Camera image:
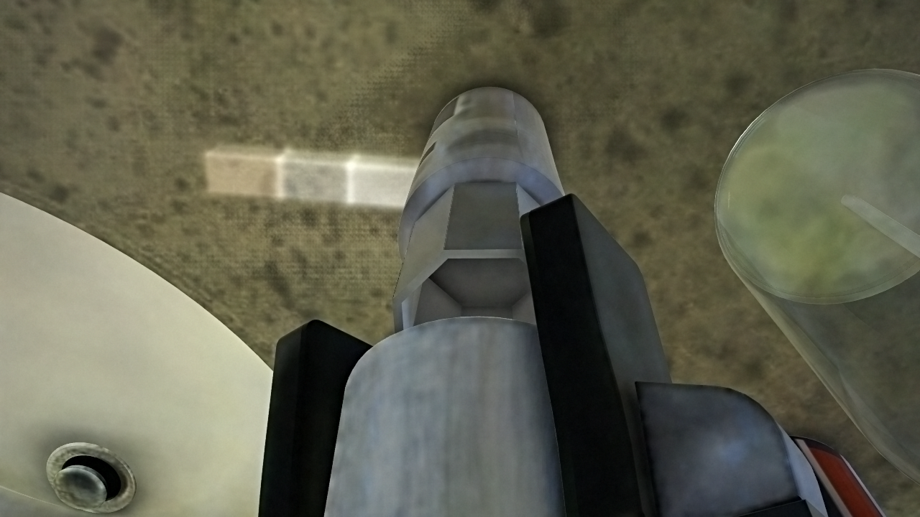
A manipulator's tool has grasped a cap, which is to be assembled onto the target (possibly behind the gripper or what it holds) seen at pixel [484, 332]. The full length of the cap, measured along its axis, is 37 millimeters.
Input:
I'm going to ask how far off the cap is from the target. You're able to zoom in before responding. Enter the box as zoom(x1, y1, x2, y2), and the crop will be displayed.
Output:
zoom(280, 87, 710, 517)
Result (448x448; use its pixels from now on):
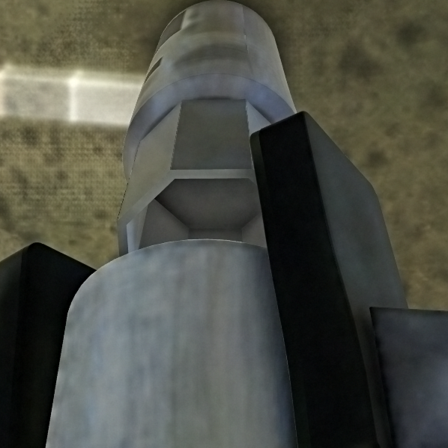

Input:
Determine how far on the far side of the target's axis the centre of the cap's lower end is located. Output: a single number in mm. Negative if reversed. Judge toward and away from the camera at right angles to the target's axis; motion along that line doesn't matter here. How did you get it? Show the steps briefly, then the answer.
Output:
Leading end at (207, 318), target at (212, 255)
Gap along the axis ≈ 15.8 mm
Pushed straight on, it lands at (209, 256)
Its miss has a component of 0.9 px further from the camera
Scale that way ≈ 5.84 px/mm
Offset = 0.9 / 5.84 = 0.2 mm
Final answer: 0.2

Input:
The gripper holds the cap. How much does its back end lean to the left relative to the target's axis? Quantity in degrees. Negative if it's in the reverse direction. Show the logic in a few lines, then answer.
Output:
Leading end at (207, 318)
10 mm back along its center line: (205, 389)
If it were straight, that would be at (206, 369)
The difference has a component of 0.6 px to the left
At about 8.56 px/mm, that's 0.6 / 8.56 = 0.1 mm
Its back end leans asin(0.1 / 10) = 1° that way, so its leading end points to the right
Final answer: 1

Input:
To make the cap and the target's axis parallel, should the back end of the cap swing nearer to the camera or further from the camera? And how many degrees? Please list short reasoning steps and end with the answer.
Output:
If it were straight, the cap would be seen about 35° from end-on
It's seen about 56° from end-on
Its back end leans 56 - 35 = 21° further from the camera, so its leading end points nearer to the camera
Final answer: Nearer, 21 degrees
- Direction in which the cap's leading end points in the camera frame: [0.05, -0.70, 0.71]
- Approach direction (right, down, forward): [0.04, -0.41, 0.91]
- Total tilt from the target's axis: 21 degrees
